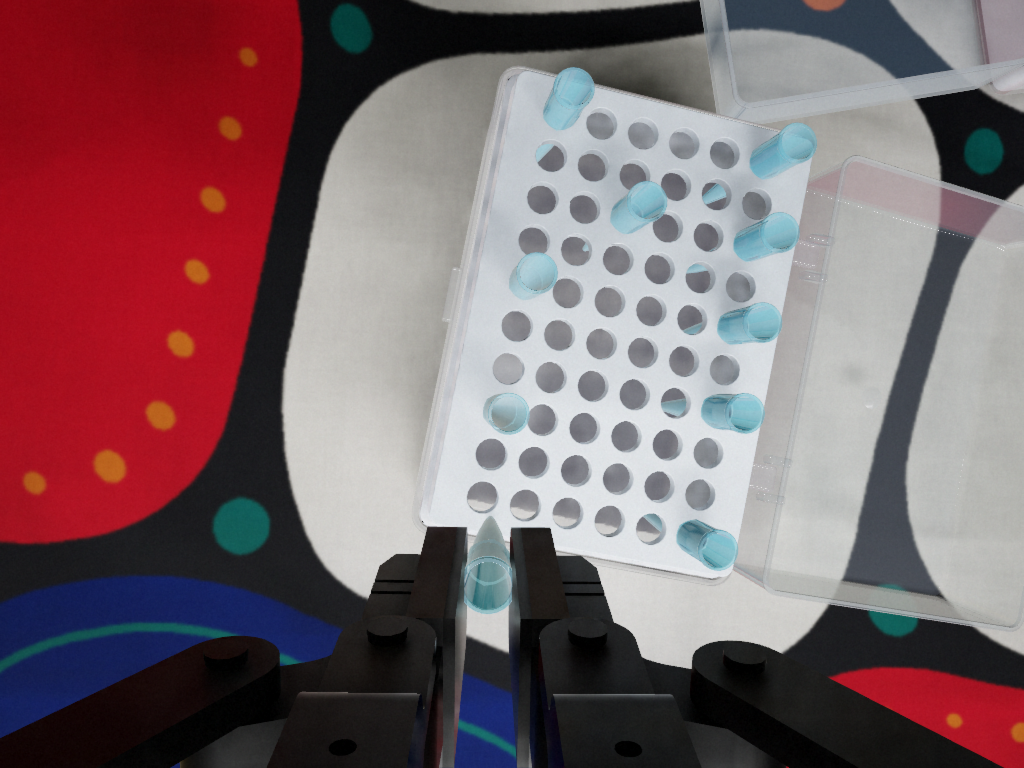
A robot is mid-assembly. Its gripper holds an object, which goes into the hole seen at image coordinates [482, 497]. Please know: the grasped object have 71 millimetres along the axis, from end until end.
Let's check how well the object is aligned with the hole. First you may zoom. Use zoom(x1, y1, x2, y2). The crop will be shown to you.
zoom(430, 450, 570, 590)
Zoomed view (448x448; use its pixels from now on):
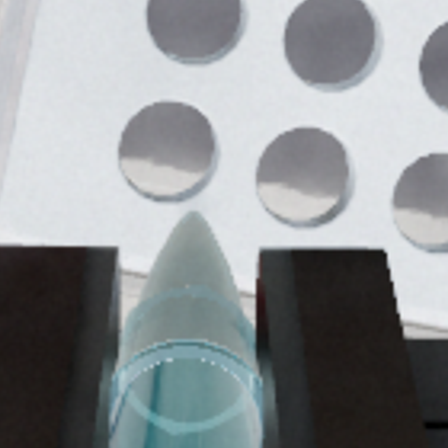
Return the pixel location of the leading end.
(193, 219)
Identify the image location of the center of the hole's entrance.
(169, 151)
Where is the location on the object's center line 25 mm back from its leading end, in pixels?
(191, 277)
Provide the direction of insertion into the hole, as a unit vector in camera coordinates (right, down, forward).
[-0.12, 0.00, 0.99]
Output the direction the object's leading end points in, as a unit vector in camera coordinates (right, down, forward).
[-0.02, 0.00, 1.00]
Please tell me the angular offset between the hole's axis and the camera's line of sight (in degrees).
9°
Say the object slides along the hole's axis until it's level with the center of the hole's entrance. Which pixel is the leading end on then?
(192, 219)
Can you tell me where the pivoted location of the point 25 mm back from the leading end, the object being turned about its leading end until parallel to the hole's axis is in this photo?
(228, 275)
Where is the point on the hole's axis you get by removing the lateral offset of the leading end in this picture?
(169, 151)
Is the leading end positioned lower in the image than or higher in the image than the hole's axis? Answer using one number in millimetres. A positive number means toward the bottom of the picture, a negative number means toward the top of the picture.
+5.2
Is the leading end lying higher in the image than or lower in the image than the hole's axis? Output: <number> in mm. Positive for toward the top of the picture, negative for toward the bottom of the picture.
-5.2
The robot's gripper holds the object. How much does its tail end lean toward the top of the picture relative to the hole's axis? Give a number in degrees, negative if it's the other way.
0
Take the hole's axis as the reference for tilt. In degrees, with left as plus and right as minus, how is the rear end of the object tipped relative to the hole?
+6°
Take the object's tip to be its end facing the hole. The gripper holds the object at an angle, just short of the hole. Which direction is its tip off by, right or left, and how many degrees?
Right, 6 degrees
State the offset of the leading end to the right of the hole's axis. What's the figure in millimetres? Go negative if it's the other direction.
+1.8
